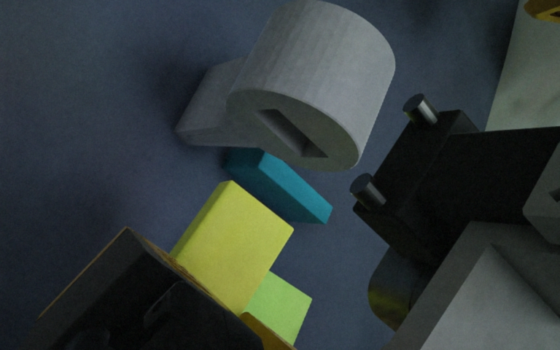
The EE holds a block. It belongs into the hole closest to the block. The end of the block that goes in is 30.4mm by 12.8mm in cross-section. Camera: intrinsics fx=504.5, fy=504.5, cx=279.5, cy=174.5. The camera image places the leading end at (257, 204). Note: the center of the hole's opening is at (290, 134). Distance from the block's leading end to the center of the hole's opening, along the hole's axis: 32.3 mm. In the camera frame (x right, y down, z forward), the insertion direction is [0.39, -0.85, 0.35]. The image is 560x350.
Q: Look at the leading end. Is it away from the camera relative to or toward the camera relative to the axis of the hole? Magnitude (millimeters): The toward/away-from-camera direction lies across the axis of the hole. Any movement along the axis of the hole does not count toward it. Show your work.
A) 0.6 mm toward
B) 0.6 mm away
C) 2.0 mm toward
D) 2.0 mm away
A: Leading end at (257, 204), hole at (290, 134)
Gap along the axis ≈ 32.3 mm
Pushed straight in, it lands at (291, 132)
Its miss has a component of 2.2 px toward the camera
Scale that way ≈ 1.09 px/mm
Offset = 2.2 / 1.09 = 2.0 mm
=> C
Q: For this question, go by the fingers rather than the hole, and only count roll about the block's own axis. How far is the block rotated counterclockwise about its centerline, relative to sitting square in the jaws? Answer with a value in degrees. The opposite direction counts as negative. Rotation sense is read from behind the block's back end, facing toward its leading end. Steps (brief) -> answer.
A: Across its leading end, its midline runs from (225, 179) to (288, 228)
Square in the fingers, that would run from (227, 179) to (286, 228)
So it's rolled about 7° counterclockwise
=> +7
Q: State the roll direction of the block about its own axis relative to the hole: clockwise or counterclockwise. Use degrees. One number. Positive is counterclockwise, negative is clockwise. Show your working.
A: Across its leading end, its midline runs from (225, 179) to (288, 228)
Matched to the hole, that would run from (232, 179) to (280, 227)
So it's rolled about 20° counterclockwise
=> +20
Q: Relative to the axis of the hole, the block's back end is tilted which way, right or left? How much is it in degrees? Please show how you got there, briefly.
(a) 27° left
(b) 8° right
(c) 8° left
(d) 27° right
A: Leading end at (257, 204)
30 mm back along its center line: (211, 273)
If it were straight, that would be at (222, 280)
The difference has a component of 12.8 px left
At about 2.88 px/mm, that's 12.8 / 2.88 = 4.4 mm
Its back end leans asin(4.4 / 30) = 8° that way, so its leading end points right
=> c
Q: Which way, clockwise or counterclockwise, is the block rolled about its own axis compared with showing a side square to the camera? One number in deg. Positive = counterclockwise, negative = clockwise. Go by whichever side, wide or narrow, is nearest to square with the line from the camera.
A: -16
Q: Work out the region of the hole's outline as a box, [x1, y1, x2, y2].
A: [251, 109, 326, 157]
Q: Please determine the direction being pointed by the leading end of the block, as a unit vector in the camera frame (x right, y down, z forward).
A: [0.52, -0.78, 0.34]
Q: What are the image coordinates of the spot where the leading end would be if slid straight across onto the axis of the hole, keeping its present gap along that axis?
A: (257, 206)
